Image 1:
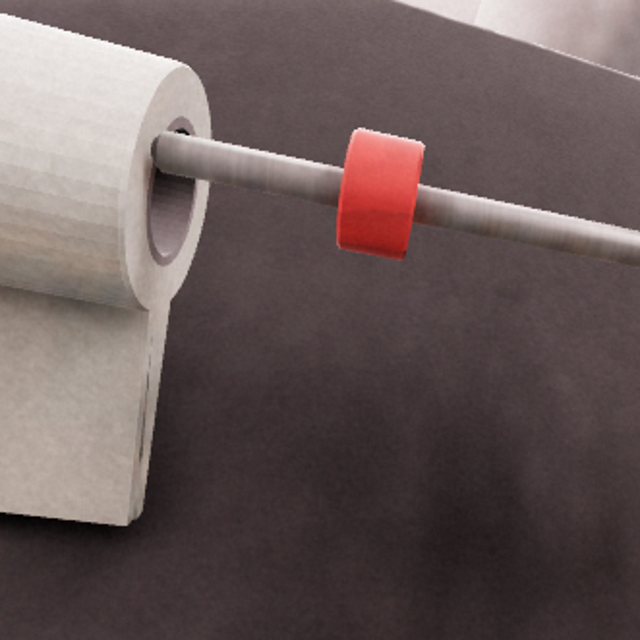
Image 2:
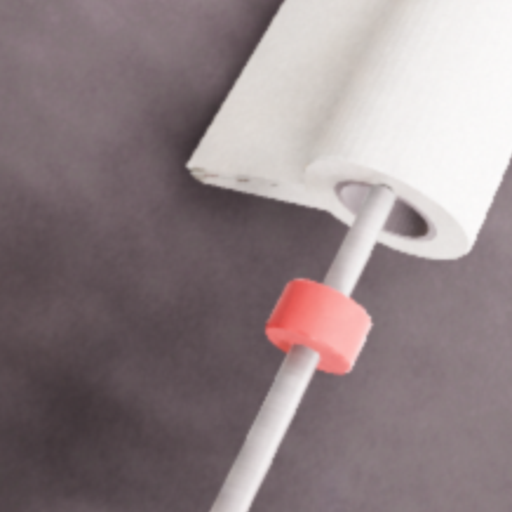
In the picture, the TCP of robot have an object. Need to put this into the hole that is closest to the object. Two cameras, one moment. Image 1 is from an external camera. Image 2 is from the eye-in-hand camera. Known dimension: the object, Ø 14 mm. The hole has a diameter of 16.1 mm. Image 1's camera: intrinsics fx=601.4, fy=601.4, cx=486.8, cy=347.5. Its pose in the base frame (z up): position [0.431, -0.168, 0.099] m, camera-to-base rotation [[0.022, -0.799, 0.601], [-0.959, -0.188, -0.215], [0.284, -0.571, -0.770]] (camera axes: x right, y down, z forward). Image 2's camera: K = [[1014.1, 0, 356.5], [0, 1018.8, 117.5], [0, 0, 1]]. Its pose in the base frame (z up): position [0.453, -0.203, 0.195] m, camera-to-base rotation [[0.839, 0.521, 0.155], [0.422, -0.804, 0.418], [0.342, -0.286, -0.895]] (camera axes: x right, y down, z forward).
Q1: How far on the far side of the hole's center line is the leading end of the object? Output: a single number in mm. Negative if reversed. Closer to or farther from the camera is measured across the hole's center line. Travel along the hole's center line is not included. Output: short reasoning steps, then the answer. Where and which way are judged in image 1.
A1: Image 1: leading end at [155, 149], hole at [175, 193]
Image 2: leading end at [385, 188], hole at [384, 211]
Let g be the gap along the axis, d the offset away from image 1's camera, and s the offset downward in image 1
s ≈ -4.5 mm
In image 1 it looks -2.5 mm out along the axis: 0.96 g + 0.29 d + 0.01 s = -2.5
In image 2 it looks -1.6 mm across the axis (right is positive): 0.55 d - 0.83 s = -1.6
Solving: g = 0.4 mm, d = -9.7 mm
=> -9.7

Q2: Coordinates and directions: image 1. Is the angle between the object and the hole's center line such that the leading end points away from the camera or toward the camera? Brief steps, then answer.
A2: If it were straight, the object would be seen about 72° from end-on
It's seen about 69° from end-on
Its rear end leans 72 - 69 = 3° toward the camera, so its leading end points away from the camera
=> away

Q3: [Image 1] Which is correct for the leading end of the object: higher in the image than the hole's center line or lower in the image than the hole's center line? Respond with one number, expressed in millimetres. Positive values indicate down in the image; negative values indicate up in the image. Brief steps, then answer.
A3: Leading end at [155, 149], hole at [175, 193]
Gap along the axis ≈ 0.3 mm
Pushed straight in, it lands at [152, 149]
Its miss has a component of 38.0 px up in the image
Scale that way ≈ 8.52 px/mm
Offset = 38.0 / 8.52 = 4.5 mm
=> -4.5

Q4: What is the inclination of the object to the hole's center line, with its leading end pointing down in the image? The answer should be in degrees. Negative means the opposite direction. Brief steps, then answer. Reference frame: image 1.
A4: Leading end at [155, 149]
50 mm back along its center line: [580, 237]
If it were straight, that would be at [572, 249]
The difference has a component of 13.0 px up in the image
At about 8.01 px/mm, that's 13.0 / 8.01 = 1.6 mm
Its rear end leans asin(1.6 / 50) = 2° that way, so its leading end points down in the image
=> 2
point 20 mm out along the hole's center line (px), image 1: [333, 229]
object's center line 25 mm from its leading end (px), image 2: [318, 326]
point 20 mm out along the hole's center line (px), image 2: [333, 317]
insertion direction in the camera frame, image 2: [0.42, -0.80, 0.42]
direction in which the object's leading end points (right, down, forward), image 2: [0.41, -0.79, 0.46]
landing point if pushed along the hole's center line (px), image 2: [386, 186]

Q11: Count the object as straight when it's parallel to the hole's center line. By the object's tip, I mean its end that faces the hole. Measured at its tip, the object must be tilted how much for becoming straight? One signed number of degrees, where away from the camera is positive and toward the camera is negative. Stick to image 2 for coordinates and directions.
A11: -3°

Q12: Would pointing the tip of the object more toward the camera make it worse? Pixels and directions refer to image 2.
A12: No
